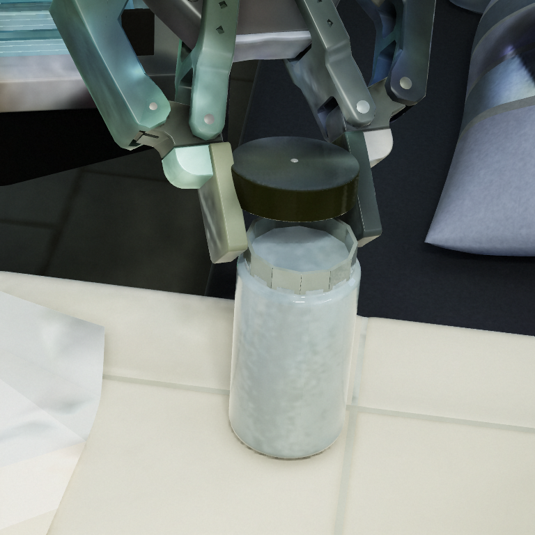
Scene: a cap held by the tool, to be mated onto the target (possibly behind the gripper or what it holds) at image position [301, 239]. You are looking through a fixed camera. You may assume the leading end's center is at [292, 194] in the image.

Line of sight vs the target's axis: 54°
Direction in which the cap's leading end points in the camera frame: [-0.05, 0.89, 0.46]
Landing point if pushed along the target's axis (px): [290, 221]
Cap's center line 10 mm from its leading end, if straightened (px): [294, 169]
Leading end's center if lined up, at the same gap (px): [303, 212]

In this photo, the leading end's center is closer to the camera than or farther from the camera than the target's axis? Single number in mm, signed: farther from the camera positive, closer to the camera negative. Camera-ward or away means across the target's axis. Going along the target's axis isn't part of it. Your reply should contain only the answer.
10.0

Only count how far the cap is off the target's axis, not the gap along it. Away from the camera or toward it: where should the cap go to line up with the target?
Toward it

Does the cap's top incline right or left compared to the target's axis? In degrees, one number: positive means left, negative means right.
1

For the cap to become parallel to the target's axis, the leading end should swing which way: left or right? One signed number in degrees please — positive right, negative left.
-1

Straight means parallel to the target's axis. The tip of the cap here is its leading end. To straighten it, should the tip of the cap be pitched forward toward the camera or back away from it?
The tip should be pitched back away from the camera.

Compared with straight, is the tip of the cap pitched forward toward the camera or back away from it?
The tip is pitched forward toward the camera.

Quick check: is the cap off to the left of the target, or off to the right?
It's off to the left.

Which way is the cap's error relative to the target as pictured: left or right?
Left
